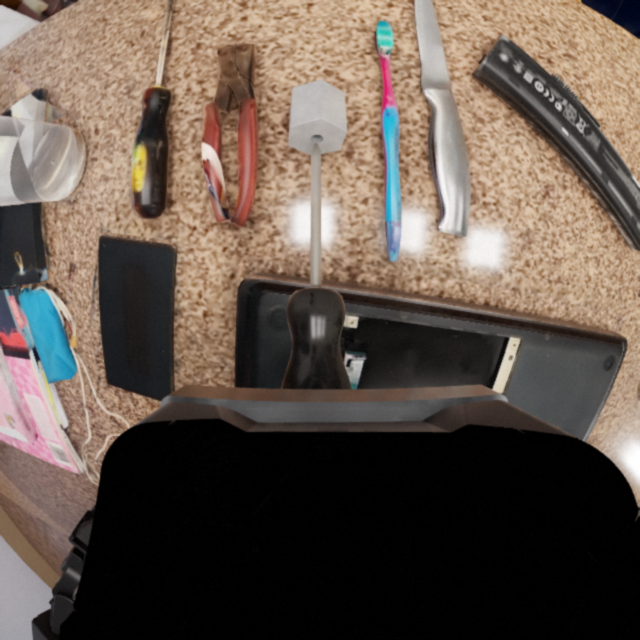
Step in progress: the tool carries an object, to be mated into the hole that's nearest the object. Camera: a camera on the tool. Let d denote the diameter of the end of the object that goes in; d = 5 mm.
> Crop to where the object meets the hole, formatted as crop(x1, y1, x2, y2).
crop(260, 120, 360, 220)
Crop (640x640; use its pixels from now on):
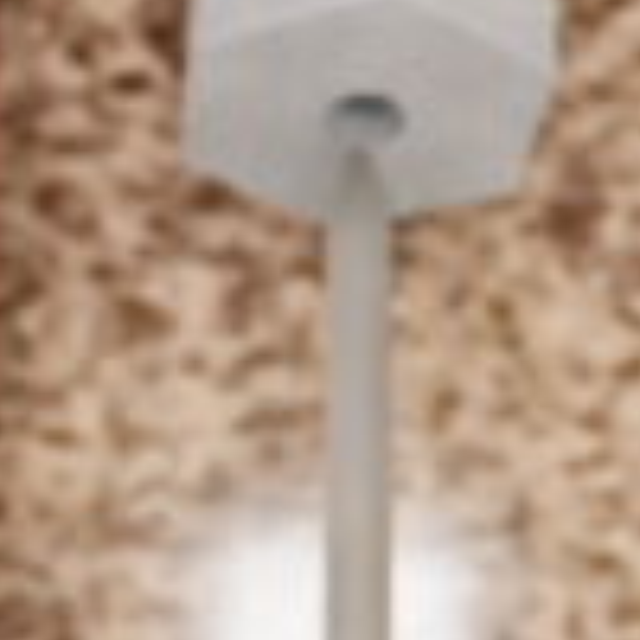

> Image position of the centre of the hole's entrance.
(363, 119)

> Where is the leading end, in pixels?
(358, 151)

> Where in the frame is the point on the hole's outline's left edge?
(321, 120)

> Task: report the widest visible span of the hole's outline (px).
85 px

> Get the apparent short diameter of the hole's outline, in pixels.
50 px

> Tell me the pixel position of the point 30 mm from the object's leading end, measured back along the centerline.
(359, 467)

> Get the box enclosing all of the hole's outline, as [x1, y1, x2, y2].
[321, 94, 406, 144]

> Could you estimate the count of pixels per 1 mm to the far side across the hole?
7.6

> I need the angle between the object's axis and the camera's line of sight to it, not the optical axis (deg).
53.1°

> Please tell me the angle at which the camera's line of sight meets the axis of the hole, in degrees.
50.6°

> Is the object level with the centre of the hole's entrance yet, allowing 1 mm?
yes

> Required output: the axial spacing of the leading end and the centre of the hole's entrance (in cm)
0.07 cm

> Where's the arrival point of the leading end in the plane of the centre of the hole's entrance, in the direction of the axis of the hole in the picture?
(358, 145)

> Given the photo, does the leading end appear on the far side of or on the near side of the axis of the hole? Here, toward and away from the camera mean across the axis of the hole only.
far side

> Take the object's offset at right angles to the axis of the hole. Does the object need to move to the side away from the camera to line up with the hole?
No

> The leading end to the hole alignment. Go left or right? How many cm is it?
right, 0.05 cm
